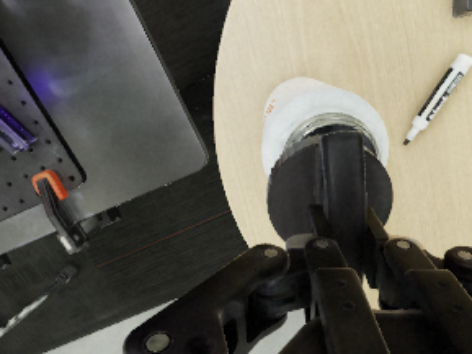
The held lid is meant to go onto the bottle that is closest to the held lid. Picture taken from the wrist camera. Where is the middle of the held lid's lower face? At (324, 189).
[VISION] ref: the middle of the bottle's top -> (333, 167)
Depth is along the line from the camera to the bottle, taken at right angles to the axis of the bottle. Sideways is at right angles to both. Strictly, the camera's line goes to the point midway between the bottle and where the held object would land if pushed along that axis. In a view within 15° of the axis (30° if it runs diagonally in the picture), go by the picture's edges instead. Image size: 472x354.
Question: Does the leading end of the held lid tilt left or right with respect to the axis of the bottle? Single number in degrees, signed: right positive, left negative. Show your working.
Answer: Leading end at (324, 189)
50 mm back along its center line: (340, 227)
If it were straight, that would be at (340, 226)
The difference has a component of 1.2 px left
At about 2.2 px/mm, that's 1.2 / 2.2 = 0.5 mm
Its back end leans asin(0.5 / 50) = 1° that way, so its leading end points right
Final answer: +1

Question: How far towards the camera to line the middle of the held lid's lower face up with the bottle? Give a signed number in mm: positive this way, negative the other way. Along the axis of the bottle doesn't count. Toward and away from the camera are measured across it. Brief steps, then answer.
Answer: Leading end at (324, 189), bottle at (333, 167)
Gap along the axis ≈ 12.5 mm
Pushed straight on, it lands at (320, 182)
Its miss has a component of 6.9 px away from the camera
Scale that way ≈ 1.51 px/mm
Offset = 6.9 / 1.51 = 4.6 mm
Final answer: +4.6
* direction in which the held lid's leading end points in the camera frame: [0.01, -0.32, 0.95]
